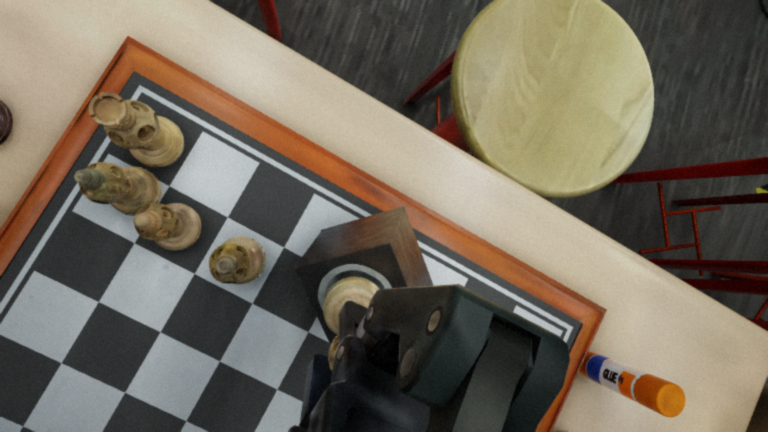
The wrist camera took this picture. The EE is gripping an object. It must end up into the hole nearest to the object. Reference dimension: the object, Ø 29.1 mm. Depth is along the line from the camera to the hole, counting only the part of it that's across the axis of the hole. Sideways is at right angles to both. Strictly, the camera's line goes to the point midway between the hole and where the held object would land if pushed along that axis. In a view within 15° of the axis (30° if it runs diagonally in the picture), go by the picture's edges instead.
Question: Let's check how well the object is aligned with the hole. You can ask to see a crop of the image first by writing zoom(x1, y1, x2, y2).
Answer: zoom(290, 250, 410, 370)
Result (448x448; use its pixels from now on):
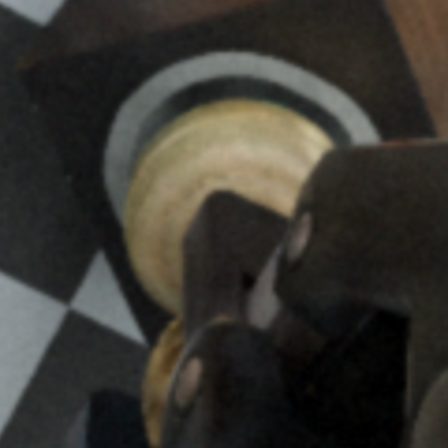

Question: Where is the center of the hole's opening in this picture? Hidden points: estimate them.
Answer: (247, 184)

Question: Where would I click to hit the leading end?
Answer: (239, 196)

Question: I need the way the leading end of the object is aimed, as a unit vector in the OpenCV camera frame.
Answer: [-0.08, -0.28, 0.96]

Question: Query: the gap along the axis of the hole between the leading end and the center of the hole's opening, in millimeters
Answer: 5.4

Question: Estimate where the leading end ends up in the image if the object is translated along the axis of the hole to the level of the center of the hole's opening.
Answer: (248, 174)

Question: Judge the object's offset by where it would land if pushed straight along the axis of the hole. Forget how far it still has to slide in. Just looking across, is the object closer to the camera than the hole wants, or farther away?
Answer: closer

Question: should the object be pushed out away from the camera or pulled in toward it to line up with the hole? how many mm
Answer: pushed out away from the camera, 1.5 mm

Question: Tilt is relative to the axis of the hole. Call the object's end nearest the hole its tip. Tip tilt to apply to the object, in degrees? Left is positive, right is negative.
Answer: -11.4°

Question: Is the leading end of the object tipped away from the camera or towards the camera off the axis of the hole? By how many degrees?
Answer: 10.7° away

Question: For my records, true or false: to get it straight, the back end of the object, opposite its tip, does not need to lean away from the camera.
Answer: False
